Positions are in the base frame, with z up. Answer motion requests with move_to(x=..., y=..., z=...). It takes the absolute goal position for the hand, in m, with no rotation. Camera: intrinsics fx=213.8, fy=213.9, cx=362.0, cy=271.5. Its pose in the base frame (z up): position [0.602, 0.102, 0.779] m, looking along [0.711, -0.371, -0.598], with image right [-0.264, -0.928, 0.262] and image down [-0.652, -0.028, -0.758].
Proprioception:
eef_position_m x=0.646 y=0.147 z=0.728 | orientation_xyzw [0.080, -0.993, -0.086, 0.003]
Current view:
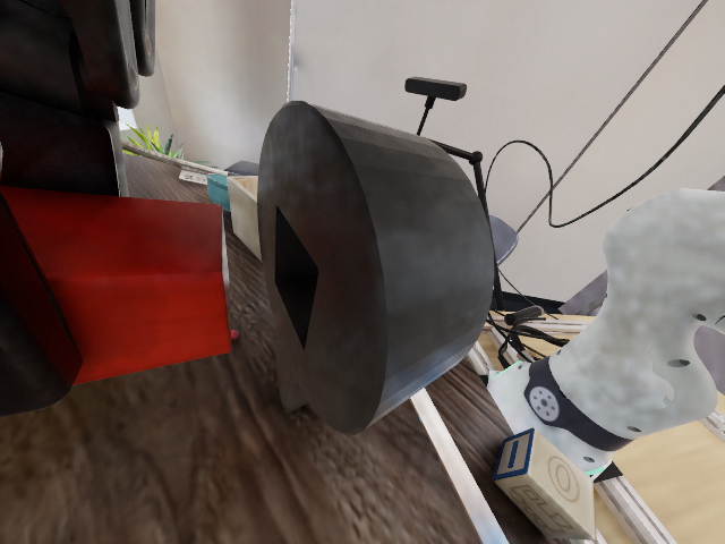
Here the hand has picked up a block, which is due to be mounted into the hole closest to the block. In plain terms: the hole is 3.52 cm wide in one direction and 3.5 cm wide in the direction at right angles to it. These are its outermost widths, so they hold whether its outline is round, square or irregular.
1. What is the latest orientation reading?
[0.080, -0.993, -0.086, 0.003]
